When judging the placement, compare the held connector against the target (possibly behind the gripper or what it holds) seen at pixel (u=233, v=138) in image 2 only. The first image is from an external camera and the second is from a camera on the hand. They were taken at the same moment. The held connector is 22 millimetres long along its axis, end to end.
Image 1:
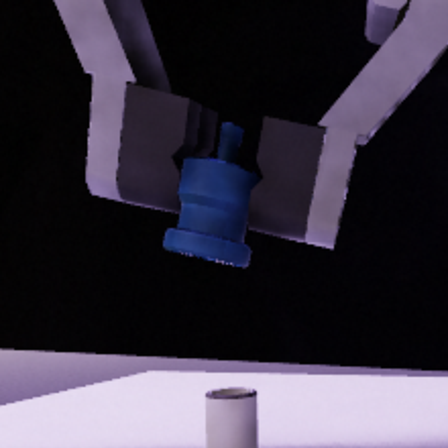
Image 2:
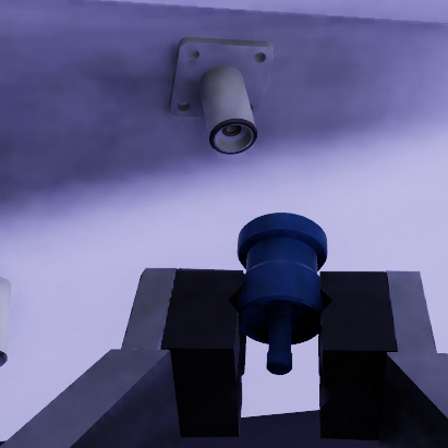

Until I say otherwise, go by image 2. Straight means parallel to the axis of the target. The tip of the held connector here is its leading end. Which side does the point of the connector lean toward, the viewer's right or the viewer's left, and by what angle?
The viewer's right, 13°

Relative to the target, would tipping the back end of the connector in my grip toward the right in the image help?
Yes

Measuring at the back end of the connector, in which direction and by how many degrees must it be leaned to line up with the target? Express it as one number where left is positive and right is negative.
-13°

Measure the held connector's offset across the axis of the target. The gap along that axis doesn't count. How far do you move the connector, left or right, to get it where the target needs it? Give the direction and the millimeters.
3.8 mm left

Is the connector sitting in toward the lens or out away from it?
out

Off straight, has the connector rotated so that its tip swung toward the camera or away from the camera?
Away from the camera
